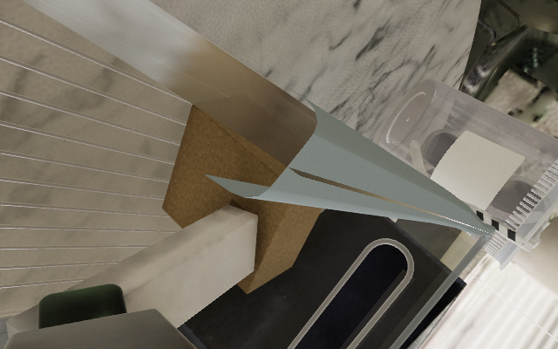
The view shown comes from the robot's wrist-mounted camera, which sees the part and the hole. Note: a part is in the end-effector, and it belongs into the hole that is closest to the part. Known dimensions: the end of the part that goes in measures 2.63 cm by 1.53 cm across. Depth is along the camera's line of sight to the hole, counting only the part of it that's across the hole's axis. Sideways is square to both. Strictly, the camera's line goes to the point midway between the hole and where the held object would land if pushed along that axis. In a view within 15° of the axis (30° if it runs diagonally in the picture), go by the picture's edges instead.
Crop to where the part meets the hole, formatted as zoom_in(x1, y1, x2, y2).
zoom_in(60, 79, 330, 349)
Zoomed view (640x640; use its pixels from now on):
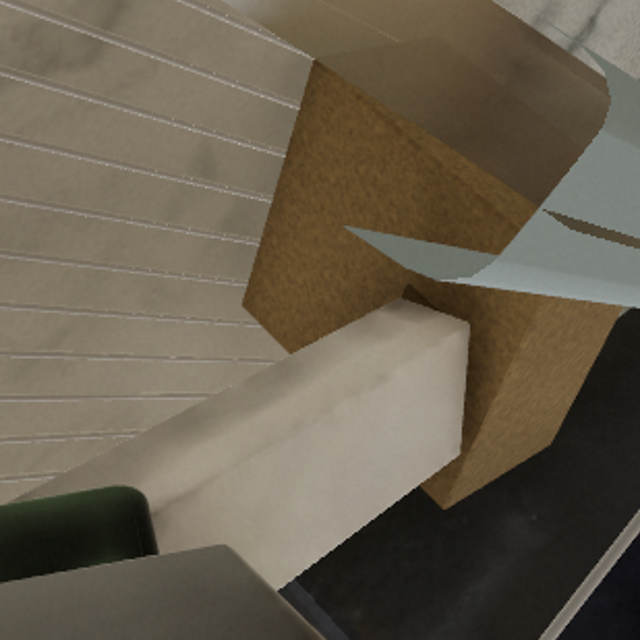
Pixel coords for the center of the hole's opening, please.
(415, 366)
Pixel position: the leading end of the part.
(431, 375)
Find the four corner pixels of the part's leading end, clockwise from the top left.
(399, 295), (472, 321), (461, 455), (392, 425)
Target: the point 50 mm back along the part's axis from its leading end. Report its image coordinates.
(224, 506)
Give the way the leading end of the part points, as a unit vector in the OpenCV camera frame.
[0.52, -0.27, 0.81]
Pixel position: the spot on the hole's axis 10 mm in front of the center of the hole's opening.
(376, 385)
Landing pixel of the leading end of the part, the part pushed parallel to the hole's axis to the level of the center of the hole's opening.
(441, 370)
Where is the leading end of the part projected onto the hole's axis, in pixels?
(405, 372)
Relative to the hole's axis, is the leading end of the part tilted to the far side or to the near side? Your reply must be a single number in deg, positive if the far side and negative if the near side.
+6
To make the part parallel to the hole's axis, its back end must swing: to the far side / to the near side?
far side
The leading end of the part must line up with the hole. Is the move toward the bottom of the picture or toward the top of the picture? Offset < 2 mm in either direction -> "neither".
up
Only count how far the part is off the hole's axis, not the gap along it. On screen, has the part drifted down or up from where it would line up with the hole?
Down
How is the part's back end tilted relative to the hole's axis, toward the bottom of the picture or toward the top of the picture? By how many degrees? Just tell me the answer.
down, 4 degrees
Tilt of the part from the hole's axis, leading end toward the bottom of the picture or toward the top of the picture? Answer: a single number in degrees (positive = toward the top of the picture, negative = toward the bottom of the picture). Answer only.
+4
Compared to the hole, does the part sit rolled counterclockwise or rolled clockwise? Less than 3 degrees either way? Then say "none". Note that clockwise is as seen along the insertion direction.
counterclockwise
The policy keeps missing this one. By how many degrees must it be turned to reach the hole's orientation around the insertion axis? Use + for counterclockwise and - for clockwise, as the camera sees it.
-20°
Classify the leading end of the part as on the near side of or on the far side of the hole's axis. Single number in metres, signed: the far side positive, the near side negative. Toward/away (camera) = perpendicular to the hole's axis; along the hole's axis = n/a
-0.0059
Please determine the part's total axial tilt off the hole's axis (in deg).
7 degrees
